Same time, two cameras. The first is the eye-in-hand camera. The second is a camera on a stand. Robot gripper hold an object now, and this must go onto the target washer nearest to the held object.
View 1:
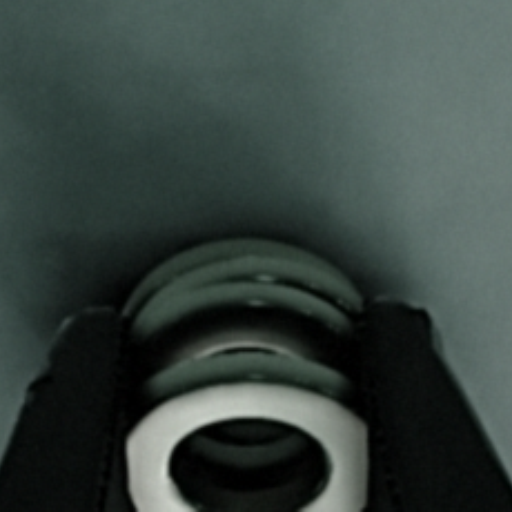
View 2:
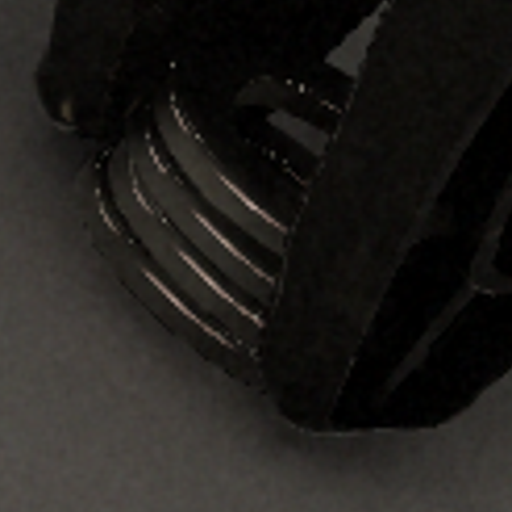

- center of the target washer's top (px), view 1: [246, 411]
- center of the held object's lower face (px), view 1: [246, 441]
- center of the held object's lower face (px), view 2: [304, 175]
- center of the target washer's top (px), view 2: [287, 203]
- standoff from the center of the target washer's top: 2 mm
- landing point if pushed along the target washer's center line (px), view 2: [282, 202]
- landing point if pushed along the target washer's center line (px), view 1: [246, 416]
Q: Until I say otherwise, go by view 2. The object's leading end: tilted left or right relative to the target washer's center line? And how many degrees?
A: right, 4 degrees
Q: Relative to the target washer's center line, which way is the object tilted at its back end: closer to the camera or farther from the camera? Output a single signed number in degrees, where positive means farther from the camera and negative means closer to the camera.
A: -7
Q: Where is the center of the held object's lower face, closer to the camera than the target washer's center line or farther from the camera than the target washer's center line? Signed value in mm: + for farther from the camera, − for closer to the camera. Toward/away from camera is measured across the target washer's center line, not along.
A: 0
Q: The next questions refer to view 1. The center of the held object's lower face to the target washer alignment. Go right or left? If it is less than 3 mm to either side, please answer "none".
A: none
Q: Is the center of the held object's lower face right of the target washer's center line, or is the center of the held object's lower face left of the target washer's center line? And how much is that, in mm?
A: 0 mm
